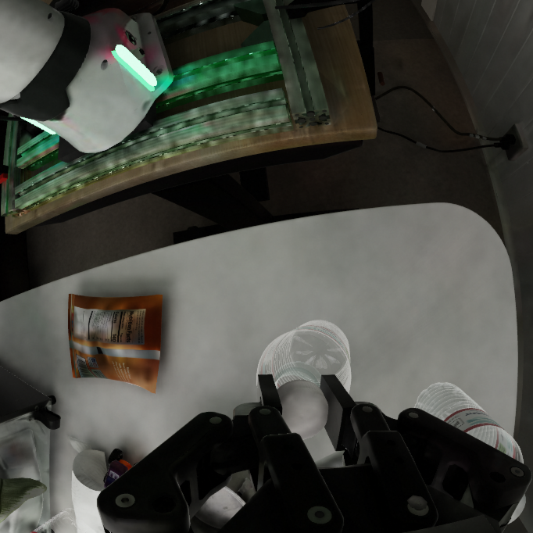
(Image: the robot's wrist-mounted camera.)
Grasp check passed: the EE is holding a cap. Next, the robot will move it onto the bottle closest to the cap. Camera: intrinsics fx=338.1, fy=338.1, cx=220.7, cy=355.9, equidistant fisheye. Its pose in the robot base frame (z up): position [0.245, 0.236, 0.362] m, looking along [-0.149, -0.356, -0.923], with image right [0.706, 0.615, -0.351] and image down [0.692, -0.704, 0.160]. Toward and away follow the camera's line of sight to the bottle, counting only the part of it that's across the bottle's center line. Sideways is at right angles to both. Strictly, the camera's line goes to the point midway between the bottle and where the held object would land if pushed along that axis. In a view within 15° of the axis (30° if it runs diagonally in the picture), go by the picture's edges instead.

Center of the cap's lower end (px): (297, 405)
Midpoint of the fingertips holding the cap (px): (295, 391)
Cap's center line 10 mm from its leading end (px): (301, 415)
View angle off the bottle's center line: 17°
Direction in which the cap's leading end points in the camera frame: [0.03, -0.31, 0.95]
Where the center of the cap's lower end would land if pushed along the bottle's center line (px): (303, 393)

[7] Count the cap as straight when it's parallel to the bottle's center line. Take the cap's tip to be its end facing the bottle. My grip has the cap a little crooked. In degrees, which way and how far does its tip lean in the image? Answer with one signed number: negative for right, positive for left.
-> 21°

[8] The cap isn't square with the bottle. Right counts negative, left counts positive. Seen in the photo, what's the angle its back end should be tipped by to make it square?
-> 21°

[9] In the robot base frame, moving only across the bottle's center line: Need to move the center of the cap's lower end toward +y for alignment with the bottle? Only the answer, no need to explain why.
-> No

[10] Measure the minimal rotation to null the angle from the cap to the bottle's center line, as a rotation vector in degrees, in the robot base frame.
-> [6, -20, 0]

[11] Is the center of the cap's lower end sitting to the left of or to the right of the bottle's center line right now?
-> Right

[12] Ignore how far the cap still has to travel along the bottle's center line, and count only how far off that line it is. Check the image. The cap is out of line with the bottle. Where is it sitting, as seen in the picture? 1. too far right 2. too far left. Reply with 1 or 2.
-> 1

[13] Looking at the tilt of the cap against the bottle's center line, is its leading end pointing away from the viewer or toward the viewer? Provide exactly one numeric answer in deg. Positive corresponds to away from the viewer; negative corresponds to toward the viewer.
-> -1

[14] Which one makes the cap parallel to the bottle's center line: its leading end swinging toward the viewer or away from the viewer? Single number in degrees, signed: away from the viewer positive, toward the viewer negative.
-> +1

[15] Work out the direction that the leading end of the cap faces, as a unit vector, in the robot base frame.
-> [-0.34, -0.10, -0.94]
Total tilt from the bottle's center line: 21°
